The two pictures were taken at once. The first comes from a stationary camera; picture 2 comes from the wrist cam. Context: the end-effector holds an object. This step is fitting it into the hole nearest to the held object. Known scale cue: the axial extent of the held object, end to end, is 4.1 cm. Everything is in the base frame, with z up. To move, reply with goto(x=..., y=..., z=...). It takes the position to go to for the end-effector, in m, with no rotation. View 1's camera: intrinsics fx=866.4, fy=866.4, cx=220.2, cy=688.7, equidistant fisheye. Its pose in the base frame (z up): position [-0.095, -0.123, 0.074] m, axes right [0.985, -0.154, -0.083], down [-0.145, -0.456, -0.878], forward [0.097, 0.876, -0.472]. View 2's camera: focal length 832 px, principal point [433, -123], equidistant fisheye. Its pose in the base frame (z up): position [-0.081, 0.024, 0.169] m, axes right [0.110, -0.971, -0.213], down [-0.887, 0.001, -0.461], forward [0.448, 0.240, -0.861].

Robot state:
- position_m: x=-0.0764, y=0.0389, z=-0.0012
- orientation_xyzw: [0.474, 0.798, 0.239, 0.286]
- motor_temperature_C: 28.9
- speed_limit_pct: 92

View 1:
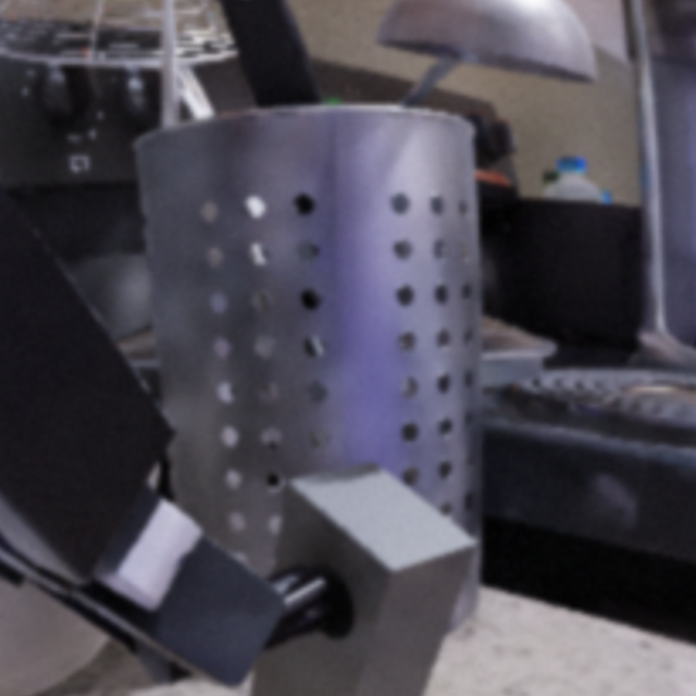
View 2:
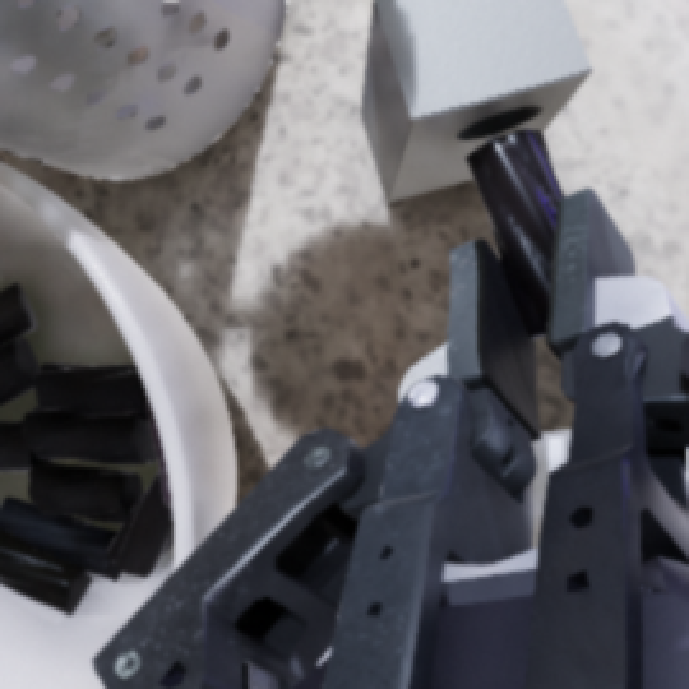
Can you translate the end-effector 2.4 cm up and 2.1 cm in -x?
goto(x=-0.0974, y=0.0389, z=0.0228)
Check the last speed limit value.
92%
